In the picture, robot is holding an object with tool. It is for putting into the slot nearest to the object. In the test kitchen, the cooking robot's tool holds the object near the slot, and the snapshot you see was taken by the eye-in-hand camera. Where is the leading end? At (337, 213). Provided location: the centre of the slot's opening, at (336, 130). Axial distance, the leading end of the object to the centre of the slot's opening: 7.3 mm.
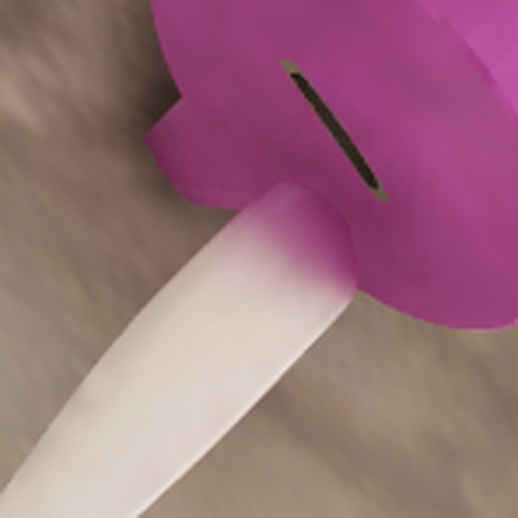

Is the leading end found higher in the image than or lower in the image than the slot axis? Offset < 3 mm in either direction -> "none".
lower
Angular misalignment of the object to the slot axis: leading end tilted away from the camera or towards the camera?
away
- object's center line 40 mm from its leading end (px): (130, 438)
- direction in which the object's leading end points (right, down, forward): [0.60, -0.61, 0.52]
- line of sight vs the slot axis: 62 deg
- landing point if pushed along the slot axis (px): (378, 175)
